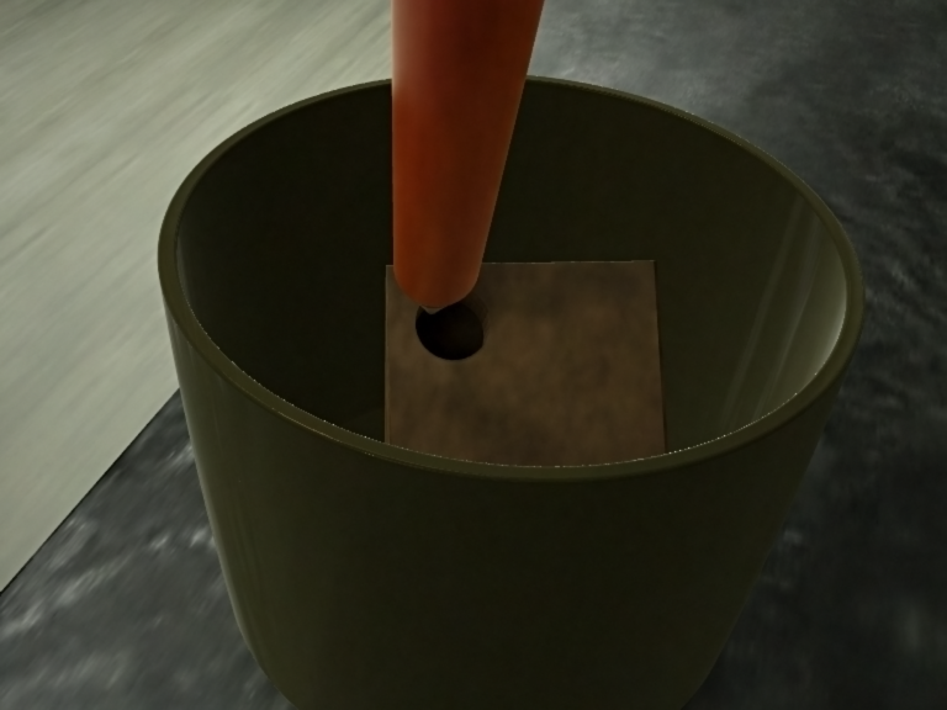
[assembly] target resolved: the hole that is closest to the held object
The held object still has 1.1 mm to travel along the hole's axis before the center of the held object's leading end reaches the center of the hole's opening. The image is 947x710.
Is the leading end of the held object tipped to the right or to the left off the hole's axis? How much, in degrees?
1 degree right
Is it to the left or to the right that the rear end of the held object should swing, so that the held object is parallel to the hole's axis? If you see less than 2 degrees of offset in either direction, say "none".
none
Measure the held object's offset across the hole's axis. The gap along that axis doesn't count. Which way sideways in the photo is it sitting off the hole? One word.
left
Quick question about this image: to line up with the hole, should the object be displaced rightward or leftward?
It should be displaced rightward.
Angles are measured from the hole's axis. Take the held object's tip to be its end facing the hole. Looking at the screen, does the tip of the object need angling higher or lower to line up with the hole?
Higher
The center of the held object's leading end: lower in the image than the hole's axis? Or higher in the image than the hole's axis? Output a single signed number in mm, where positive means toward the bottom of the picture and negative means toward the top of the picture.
-1.9
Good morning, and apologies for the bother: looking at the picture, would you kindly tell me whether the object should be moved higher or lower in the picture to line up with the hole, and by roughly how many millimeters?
Lower, by 1.9 mm
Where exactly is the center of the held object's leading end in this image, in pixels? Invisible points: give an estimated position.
(431,309)
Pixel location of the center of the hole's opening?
(453,322)
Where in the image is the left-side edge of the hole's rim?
(415,322)
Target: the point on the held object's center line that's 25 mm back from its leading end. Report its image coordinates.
(437,260)
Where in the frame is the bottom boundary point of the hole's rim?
(452,360)
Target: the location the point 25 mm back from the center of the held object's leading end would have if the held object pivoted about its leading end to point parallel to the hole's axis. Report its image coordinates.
(439,276)
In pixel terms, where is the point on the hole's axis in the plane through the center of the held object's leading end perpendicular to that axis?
(453,321)
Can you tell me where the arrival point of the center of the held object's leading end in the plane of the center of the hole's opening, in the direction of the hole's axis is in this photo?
(431,310)
